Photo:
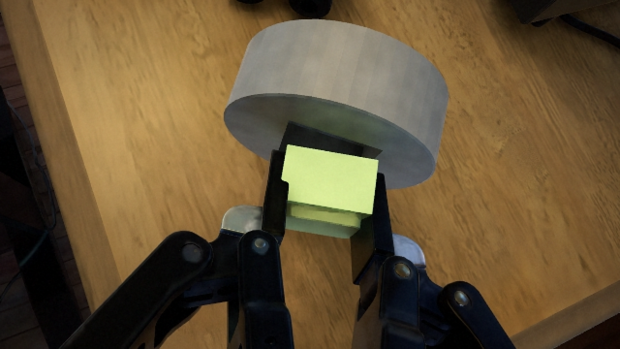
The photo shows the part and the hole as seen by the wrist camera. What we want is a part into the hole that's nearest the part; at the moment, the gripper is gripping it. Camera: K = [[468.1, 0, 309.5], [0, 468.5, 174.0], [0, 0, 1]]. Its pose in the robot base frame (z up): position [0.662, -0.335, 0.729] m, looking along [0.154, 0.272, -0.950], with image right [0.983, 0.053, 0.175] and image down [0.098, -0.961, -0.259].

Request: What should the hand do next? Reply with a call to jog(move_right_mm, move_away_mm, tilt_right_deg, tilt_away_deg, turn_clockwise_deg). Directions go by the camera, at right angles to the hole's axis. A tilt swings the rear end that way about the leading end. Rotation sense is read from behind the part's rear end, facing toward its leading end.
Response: jog(-2.1, 13.8, -6, -1, 5)
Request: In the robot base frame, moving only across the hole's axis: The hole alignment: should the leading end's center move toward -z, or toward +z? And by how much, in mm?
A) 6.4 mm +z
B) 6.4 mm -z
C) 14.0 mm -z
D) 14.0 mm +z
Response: C
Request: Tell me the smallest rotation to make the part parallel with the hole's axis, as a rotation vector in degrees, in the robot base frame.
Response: [0, 0, -6]
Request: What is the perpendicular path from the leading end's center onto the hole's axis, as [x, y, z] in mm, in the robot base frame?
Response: [-0.3, 0.1, -14.0]
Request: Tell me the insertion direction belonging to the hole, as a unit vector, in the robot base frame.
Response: [0.21, 0.98, 0.00]
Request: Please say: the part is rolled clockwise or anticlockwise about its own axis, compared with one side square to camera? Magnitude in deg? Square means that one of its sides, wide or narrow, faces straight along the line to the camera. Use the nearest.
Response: Clockwise, 4 degrees
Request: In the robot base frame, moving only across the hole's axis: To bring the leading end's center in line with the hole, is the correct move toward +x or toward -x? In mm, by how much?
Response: -x, 0.3 mm
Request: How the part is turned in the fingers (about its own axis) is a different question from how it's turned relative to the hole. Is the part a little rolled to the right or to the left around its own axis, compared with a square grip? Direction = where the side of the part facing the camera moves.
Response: Left
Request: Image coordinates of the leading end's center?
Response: (327, 165)
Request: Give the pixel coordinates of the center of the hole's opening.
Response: (326, 150)
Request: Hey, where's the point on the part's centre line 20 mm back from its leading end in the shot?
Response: (320, 217)
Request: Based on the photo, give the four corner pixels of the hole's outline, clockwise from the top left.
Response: (288, 120), (383, 150), (356, 175), (278, 150)
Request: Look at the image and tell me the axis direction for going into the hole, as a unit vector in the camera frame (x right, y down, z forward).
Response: [0.26, -0.92, 0.30]
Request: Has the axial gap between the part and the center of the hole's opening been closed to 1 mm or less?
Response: No
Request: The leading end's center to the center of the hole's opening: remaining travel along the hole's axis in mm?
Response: 10.8 mm
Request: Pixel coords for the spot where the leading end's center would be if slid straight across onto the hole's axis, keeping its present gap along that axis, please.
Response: (319, 175)
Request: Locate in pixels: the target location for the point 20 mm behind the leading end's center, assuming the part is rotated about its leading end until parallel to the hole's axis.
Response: (314, 216)
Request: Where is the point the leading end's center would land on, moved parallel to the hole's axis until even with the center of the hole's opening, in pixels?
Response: (334, 139)
